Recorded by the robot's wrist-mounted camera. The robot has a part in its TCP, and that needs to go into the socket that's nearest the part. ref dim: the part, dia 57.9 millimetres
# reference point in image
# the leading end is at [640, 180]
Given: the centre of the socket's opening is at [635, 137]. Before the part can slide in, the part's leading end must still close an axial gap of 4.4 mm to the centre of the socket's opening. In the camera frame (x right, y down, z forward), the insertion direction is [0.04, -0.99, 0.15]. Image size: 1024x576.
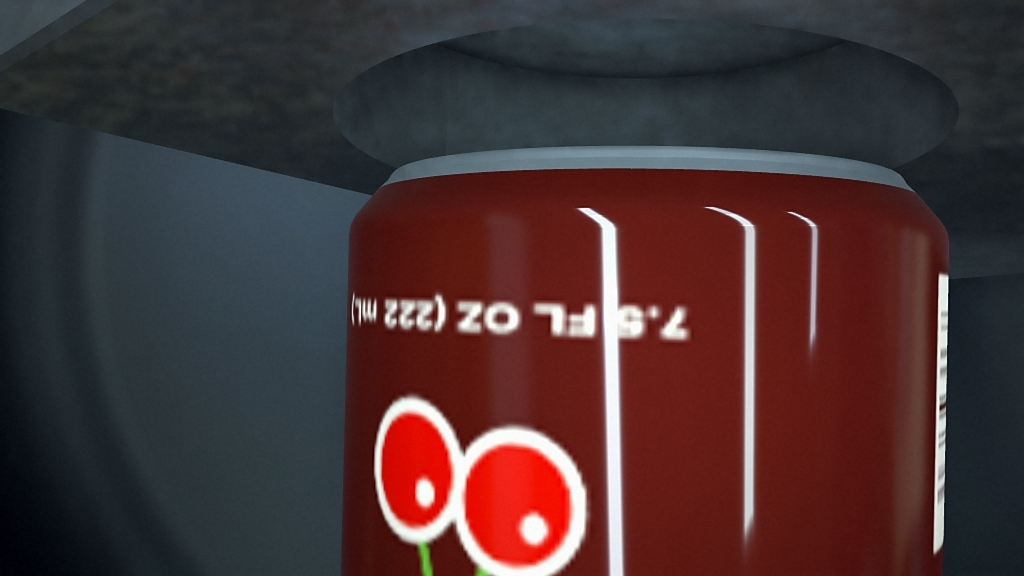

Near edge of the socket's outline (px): [636, 18]
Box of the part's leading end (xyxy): [384, 142, 911, 203]
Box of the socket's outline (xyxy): [335, 19, 956, 204]
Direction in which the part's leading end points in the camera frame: [0.02, -1.00, 0.01]
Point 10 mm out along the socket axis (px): [633, 233]
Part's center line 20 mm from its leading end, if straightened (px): [636, 378]
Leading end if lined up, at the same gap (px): [634, 179]
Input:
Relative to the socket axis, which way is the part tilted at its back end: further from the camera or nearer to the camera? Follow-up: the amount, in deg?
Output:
7.8° further
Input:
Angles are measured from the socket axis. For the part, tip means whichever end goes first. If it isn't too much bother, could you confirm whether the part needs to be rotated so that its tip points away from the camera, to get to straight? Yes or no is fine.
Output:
Yes
